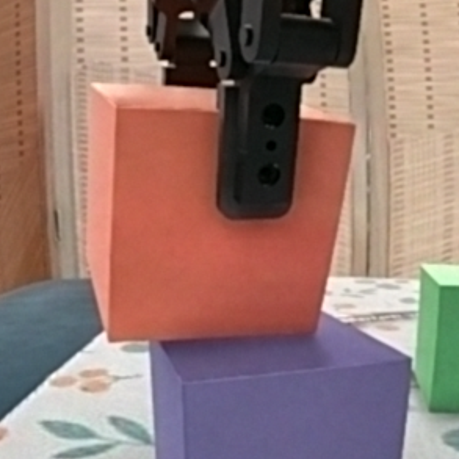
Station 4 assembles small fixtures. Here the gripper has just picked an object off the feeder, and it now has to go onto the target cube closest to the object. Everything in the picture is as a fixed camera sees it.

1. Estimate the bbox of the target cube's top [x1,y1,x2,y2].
[146, 307, 414, 382]
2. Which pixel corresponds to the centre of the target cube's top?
(266, 337)
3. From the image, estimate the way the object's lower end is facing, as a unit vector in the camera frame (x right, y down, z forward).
[-0.07, 0.86, 0.51]
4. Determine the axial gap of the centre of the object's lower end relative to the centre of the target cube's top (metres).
0.0125
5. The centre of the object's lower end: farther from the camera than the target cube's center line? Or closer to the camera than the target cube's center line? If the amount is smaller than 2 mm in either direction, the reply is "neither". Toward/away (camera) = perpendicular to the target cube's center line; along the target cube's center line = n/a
Farther
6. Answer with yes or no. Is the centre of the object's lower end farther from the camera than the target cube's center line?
Yes
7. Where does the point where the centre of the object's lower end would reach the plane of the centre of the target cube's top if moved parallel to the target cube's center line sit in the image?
(191, 323)
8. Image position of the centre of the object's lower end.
(190, 290)
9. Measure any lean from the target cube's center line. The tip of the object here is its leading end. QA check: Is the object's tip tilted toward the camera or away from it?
The tip is tilted 14° away from the camera.
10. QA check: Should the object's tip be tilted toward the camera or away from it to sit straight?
The tip should be tilted 14° toward the camera.
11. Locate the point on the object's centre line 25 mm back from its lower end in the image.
(197, 226)
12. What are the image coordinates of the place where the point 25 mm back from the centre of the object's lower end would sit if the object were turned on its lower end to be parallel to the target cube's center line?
(188, 222)
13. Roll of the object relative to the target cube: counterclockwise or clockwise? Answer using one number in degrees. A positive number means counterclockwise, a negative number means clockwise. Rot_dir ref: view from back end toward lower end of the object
4
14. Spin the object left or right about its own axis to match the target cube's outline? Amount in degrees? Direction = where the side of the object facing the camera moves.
4° left
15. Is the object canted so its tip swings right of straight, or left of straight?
Left
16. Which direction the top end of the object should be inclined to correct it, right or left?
It should be inclined to the left.
